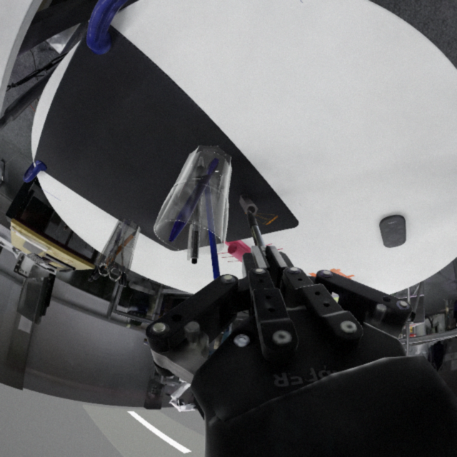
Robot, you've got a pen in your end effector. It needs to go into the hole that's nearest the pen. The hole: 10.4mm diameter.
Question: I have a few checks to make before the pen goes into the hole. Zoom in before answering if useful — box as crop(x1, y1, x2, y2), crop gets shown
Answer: crop(210, 160, 310, 260)
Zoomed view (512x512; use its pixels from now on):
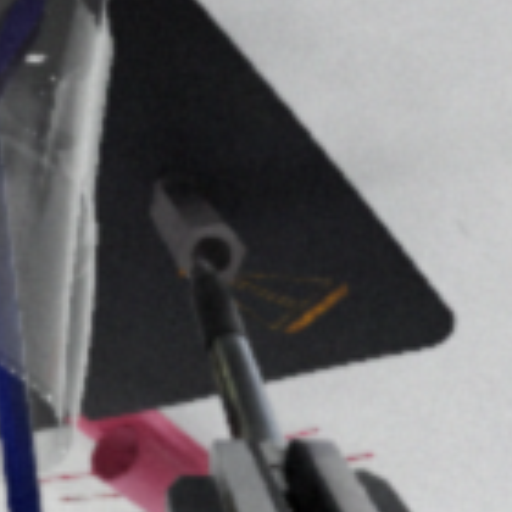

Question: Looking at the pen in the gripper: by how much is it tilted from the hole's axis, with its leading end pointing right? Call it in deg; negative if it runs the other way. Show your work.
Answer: Leading end at (198, 260)
50 mm back along its center line: (219, 323)
If it were straight, that would be at (236, 322)
The difference has a component of 16.7 px left
At about 4.84 px/mm, that's 16.7 / 4.84 = 3.5 mm
Its tail end leans asin(3.5 / 50) = 4° that way, so its leading end points right
=> 4

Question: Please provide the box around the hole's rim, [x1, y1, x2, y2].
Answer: [191, 235, 231, 275]

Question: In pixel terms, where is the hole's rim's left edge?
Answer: (191, 256)

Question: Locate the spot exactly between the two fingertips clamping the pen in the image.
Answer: (267, 498)

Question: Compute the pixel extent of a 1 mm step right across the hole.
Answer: 3.9

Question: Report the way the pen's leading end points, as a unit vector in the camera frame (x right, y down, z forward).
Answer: [0.00, -0.33, 0.95]

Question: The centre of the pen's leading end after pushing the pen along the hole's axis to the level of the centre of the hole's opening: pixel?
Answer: (190, 249)
